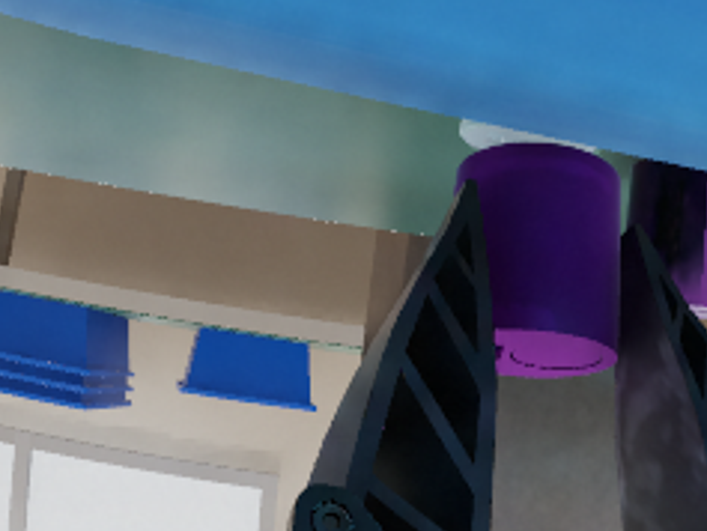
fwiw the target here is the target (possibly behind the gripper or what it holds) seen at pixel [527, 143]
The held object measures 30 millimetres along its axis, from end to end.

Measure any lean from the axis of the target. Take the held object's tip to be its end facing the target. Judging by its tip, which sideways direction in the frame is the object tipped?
Left
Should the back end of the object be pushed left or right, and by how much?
Left, 2.2°
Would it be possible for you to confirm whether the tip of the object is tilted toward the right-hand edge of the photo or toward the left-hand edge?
It is tilted toward the left-hand edge.
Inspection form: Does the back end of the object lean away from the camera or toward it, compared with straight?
The back end leans 13.2° toward the camera.
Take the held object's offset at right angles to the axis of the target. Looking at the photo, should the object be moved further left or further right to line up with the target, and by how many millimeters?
Further left, 2.4 mm
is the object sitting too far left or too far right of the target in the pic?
too far right
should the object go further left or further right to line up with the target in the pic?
further left
